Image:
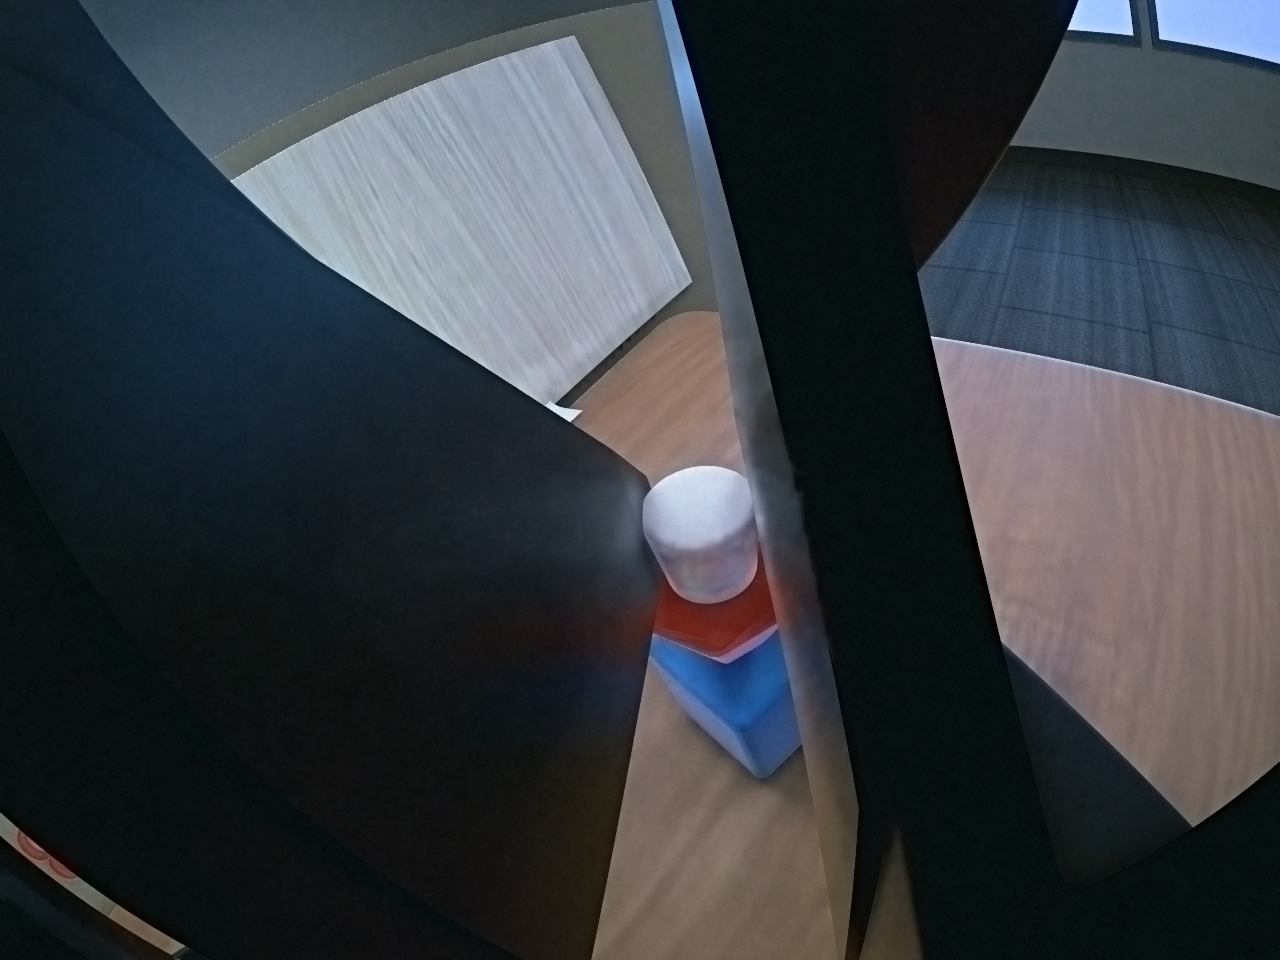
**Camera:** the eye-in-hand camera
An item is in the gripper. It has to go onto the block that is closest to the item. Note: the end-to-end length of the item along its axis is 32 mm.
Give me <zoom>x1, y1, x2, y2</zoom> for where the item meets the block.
<zoom>500, 400, 900, 800</zoom>
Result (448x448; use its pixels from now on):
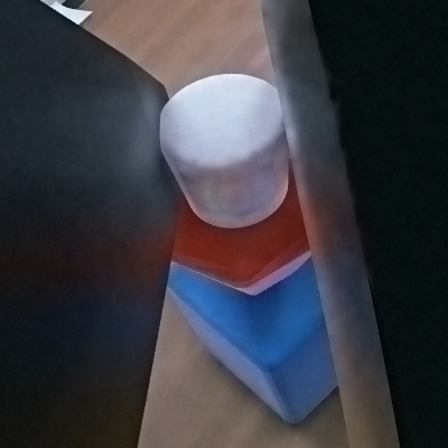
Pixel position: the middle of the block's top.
(274, 258)
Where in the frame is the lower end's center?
(253, 255)
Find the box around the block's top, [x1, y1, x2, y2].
[156, 163, 398, 374]
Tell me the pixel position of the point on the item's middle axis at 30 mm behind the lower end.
(222, 126)
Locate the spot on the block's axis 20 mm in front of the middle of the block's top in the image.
(250, 186)
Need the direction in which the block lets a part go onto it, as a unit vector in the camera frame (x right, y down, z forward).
[0.31, 0.71, 0.63]
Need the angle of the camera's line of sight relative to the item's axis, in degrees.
34°
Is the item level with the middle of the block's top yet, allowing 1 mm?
No
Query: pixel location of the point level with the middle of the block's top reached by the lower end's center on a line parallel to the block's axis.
(258, 268)
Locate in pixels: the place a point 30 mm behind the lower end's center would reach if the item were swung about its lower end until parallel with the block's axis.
(206, 131)
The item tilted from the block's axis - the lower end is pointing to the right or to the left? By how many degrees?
Left, 4°
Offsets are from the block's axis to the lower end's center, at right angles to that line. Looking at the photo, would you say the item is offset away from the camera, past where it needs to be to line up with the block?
No
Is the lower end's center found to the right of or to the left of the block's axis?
Left
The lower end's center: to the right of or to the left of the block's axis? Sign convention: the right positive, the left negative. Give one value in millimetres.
-3.1
